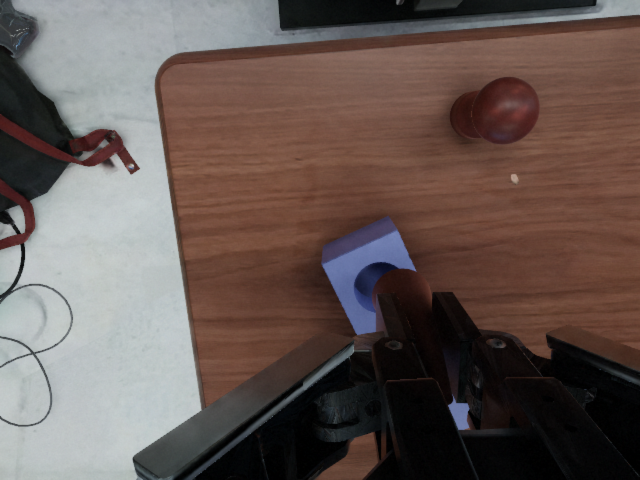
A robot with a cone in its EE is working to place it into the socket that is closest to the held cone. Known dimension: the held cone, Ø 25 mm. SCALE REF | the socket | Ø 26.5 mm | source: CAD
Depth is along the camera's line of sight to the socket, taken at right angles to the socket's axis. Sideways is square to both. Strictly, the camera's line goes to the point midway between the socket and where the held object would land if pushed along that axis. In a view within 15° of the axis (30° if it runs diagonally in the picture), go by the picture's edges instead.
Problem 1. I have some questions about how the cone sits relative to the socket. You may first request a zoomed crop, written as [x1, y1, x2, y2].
[300, 210, 540, 450]
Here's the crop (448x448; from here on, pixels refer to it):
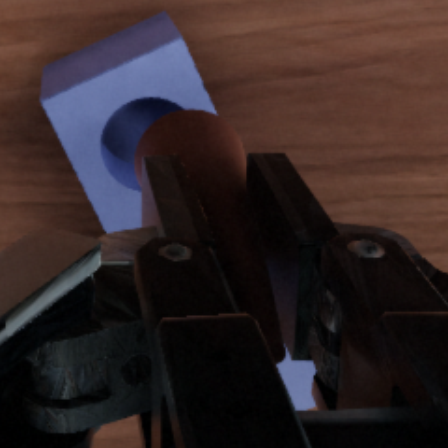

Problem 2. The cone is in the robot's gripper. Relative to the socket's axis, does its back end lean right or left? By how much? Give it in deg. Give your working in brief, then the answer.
Leading end at (189, 161)
50 mm back along its center line: (235, 268)
If it were straight, that would be at (231, 264)
The difference has a component of 3.0 px right
At about 5.95 px/mm, that's 3.0 / 5.95 = 0.5 mm
Its back end leans asin(0.5 / 50) = 1° that way, so its leading end points left
So: right, 1°

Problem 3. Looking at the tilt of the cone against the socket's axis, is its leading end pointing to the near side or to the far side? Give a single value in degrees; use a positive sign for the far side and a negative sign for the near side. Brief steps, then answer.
If it were straight, the cone would be seen about 22° from end-on
It's seen about 23° from end-on
Its back end leans 23 - 22 = 1° to the far side, so its leading end points to the near side
So: -1

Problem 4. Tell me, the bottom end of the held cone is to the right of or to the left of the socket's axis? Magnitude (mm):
right, 7.6 mm

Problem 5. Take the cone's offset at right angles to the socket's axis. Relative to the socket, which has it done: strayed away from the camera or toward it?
toward

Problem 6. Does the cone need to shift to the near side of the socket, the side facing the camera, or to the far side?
far
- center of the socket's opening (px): (150, 145)
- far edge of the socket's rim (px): (166, 189)
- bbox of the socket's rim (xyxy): [100, 97, 200, 192]
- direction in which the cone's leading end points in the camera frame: [0.01, -0.24, 0.97]
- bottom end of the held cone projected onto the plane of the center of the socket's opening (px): (171, 119)
